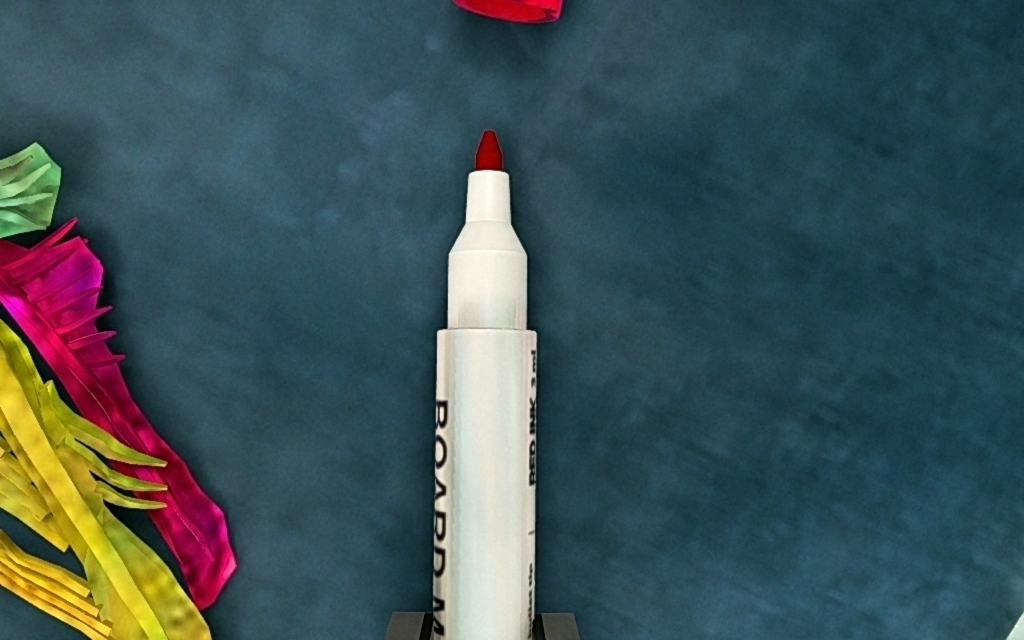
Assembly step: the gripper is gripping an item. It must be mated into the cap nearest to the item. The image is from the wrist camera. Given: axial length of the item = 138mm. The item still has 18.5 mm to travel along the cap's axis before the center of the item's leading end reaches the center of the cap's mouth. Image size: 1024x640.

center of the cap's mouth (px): [505, 8]
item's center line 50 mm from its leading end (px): [485, 446]
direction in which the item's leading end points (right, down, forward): [0.01, -1.00, 0.07]
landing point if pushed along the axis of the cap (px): [507, 14]
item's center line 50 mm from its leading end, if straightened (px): [441, 435]
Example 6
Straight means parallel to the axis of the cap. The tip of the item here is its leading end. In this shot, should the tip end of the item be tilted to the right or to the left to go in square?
It should be tilted to the right.
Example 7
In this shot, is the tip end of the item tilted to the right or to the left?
It's tilted to the left.
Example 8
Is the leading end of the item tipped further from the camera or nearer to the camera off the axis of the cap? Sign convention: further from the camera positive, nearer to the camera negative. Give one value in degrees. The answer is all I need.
10
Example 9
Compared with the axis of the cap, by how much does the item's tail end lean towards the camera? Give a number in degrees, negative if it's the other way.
10
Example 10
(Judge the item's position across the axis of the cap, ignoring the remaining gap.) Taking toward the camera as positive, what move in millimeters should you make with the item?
4 mm
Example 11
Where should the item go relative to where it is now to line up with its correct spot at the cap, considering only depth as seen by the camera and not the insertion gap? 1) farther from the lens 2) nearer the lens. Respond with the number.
2
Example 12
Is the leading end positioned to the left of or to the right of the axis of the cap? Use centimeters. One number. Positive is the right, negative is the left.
0.0
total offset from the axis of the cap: 0.4 cm
